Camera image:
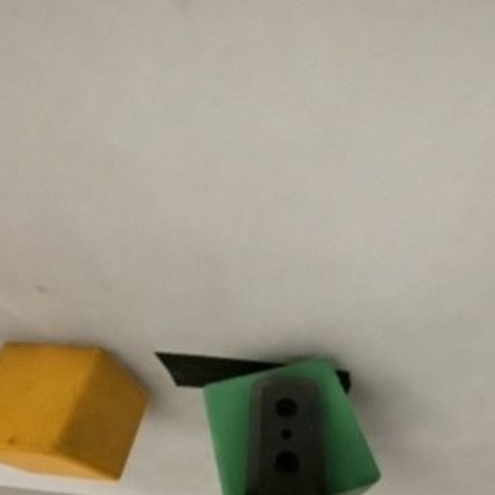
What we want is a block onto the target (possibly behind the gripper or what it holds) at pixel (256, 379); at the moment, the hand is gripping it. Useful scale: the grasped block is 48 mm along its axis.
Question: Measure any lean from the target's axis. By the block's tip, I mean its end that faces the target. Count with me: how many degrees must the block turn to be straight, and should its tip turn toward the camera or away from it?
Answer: 4 degrees, toward the camera.

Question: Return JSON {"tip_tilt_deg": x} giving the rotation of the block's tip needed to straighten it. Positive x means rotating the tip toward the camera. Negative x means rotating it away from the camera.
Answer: {"tip_tilt_deg": 4}

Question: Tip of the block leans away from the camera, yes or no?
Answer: Yes

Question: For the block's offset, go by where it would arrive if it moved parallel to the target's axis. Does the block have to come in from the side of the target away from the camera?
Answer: No

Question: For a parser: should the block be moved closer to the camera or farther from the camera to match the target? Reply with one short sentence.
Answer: It should be moved farther from the camera.

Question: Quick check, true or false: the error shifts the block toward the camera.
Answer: True

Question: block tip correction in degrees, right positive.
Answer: 23

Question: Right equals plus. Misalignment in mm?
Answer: 7 mm
